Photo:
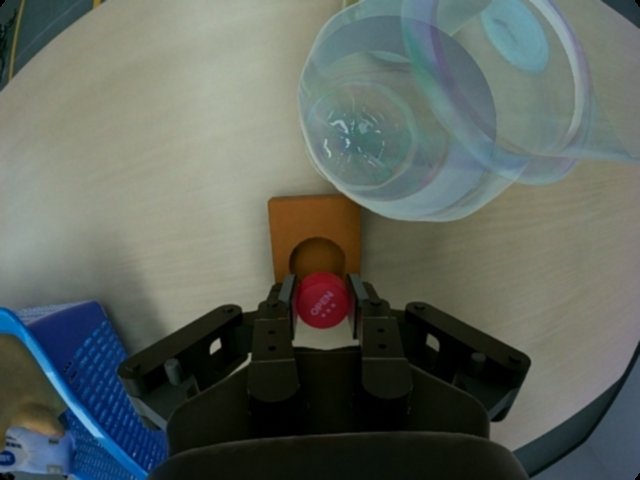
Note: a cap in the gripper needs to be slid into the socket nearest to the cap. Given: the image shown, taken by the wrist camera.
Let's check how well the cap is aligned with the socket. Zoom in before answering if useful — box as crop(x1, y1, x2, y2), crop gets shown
crop(230, 170, 400, 340)
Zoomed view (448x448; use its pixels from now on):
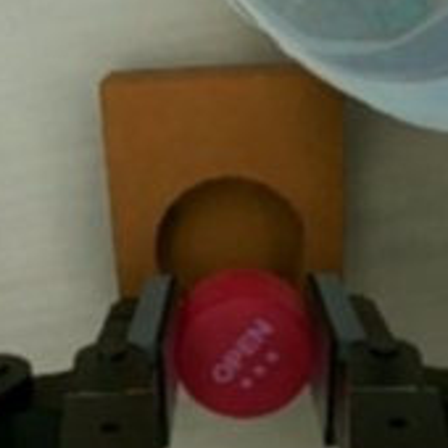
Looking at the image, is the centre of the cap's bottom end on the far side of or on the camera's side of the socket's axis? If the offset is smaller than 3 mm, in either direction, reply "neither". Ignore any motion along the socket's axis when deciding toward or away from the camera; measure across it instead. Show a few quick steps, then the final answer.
Leading end at [242, 330], socket at [230, 250]
Gap along the axis ≈ 14.5 mm
Pushed straight in, it lands at [241, 302]
Its miss has a component of 52.6 px away from the camera
Scale that way ≈ 3.94 px/mm
Offset = 52.6 / 3.94 = 13.4 mm
Answer: far side
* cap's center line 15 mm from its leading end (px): [244, 362]
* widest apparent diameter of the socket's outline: 152 px
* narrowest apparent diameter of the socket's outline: 140 px
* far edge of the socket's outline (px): [234, 318]
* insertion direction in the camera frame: [-0.02, -0.28, 0.96]
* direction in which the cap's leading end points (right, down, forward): [-0.01, -0.23, 0.97]
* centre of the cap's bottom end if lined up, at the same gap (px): [231, 275]
